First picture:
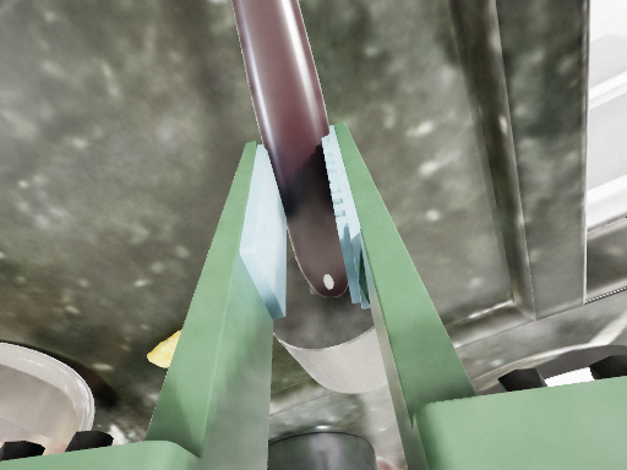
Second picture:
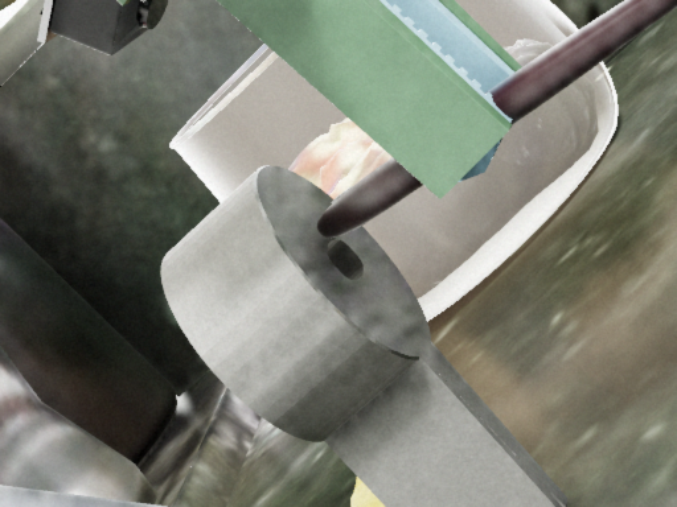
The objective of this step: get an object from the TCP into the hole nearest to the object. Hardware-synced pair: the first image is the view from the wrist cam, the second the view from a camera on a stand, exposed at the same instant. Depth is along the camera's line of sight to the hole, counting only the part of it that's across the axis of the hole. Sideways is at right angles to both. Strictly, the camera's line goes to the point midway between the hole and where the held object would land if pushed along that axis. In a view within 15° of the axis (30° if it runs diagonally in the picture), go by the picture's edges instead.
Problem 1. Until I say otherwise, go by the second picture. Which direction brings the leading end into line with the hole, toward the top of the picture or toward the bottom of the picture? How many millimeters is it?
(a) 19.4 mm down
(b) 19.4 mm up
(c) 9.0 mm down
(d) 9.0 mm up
c

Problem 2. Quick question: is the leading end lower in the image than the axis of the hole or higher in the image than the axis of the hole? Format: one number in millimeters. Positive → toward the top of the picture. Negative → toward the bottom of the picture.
+9.0

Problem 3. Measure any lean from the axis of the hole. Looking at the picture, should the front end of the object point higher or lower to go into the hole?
lower

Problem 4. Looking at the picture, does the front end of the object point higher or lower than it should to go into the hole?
higher

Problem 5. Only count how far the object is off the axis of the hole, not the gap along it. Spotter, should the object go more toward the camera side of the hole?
No

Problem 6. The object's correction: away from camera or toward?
Away from the camera.

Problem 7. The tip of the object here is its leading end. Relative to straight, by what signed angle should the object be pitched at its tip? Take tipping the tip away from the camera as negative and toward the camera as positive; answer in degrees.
+13°

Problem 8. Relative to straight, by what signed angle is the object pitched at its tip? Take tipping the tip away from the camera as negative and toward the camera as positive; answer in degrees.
-13°

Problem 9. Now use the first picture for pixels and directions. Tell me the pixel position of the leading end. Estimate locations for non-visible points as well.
(333, 294)

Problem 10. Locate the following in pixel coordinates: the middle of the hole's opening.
(330, 281)

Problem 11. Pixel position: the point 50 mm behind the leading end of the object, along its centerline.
(303, 169)

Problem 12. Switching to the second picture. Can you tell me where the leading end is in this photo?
(323, 228)

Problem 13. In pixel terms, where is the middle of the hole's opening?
(345, 259)

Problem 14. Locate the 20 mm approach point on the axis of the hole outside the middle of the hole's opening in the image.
(405, 206)

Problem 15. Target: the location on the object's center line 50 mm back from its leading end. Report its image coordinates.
(481, 120)

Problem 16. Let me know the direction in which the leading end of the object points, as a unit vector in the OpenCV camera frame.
[-0.72, 0.48, 0.50]

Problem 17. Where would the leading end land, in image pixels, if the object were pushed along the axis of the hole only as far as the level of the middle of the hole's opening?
(318, 233)

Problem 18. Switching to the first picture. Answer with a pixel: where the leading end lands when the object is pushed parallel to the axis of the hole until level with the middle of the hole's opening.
(335, 297)

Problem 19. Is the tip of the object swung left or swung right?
It's swung left.

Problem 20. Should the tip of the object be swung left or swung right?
It should be swung right.
